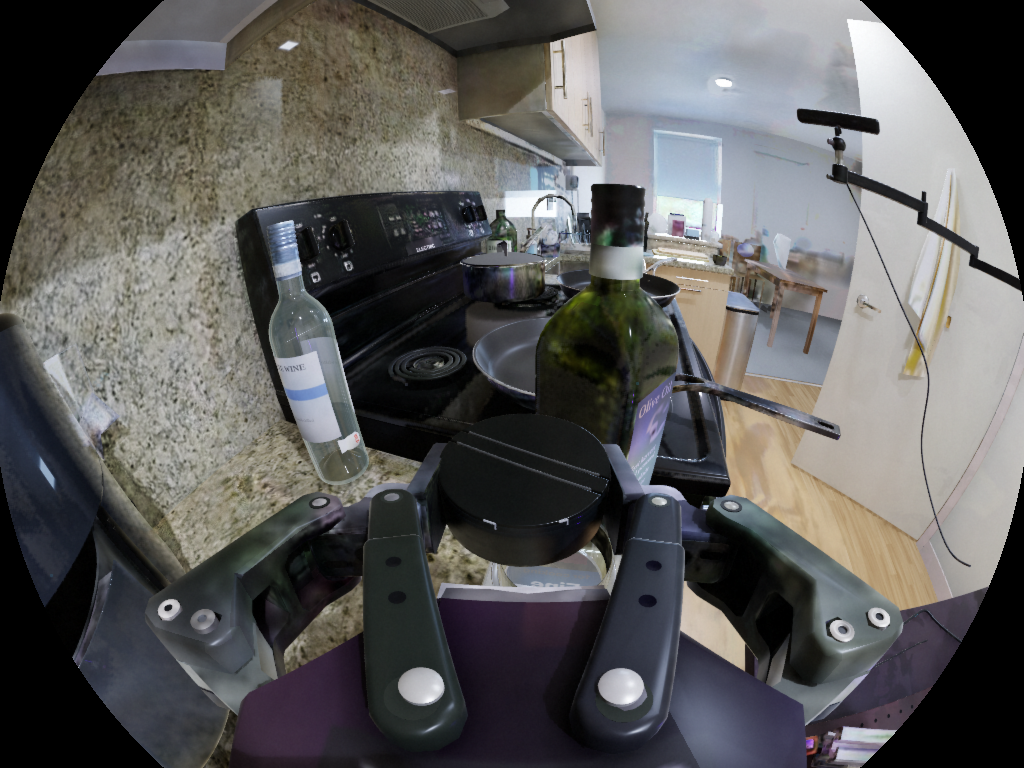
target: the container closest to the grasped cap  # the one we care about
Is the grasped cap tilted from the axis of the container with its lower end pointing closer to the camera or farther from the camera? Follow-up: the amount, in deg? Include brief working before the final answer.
If it were straight, the grasped cap would be seen about 42° from end-on
It's seen about 44° from end-on
Its upper end leans 44 - 42 = 2° farther from the camera, so its lower end points closer to the camera
So: closer, 2°

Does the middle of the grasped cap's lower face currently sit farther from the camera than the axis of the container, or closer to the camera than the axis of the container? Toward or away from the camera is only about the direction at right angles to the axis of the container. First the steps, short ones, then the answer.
Lower end at (524, 502), container at (556, 550)
Gap along the axis ≈ 35.7 mm
Pushed straight on, it lands at (524, 557)
Its miss has a component of 8.1 px closer to the camera
Scale that way ≈ 1.9 px/mm
Offset = 8.1 / 1.9 = 4.3 mm
So: closer
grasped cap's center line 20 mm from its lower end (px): (524, 458)
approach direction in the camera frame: [0.03, 0.88, 0.48]
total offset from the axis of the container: 13.9 mm
